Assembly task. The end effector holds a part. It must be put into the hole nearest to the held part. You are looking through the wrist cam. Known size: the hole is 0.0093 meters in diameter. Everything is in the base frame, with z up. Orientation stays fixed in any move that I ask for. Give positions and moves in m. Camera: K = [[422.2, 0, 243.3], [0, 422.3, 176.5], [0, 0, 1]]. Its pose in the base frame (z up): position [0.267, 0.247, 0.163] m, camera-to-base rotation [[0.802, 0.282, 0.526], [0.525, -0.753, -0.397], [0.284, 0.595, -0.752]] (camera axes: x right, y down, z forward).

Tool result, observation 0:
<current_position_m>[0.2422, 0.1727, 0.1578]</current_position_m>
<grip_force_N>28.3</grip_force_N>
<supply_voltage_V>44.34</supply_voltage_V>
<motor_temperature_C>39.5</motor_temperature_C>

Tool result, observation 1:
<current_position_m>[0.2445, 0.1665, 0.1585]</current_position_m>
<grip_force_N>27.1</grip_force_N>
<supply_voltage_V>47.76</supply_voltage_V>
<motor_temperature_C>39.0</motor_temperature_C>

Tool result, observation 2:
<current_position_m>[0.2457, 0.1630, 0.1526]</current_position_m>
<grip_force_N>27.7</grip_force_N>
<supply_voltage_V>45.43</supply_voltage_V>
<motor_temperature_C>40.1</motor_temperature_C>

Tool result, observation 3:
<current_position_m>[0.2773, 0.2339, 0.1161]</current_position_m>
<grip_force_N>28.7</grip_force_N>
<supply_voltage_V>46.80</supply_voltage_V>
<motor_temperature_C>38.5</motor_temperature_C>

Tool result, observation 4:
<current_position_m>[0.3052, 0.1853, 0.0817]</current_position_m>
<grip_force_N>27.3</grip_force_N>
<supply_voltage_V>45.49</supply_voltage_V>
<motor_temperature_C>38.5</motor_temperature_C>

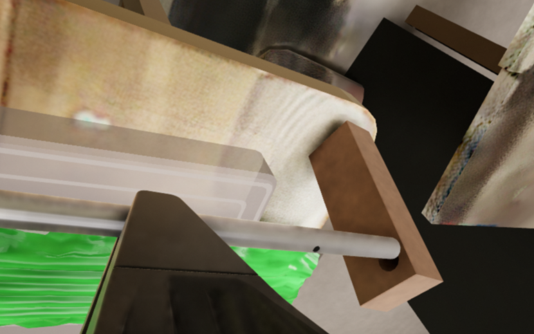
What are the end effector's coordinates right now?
[0.3052, 0.1853, 0.0817]

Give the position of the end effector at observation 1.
[0.2445, 0.1665, 0.1585]

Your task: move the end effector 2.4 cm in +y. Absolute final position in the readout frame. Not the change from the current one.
[0.3052, 0.2093, 0.0817]

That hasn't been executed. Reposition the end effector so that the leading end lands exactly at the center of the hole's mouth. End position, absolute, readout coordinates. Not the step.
[0.3124, 0.1782, 0.0790]
